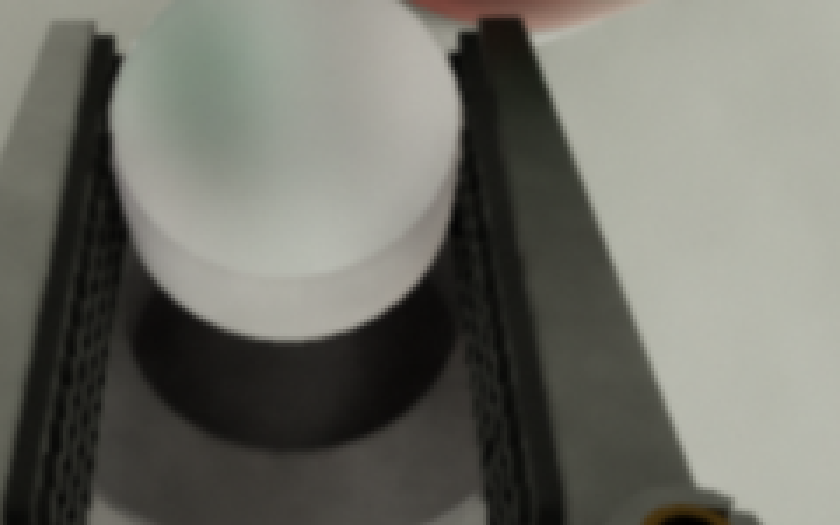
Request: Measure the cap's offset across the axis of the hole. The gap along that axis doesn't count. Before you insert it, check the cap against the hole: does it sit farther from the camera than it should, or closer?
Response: Farther
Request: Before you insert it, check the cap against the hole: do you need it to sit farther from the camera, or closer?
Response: Closer
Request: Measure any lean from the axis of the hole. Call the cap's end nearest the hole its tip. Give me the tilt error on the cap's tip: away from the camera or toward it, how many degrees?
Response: Away from the camera, 12°
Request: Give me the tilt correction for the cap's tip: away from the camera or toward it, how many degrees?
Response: Toward the camera, 12°
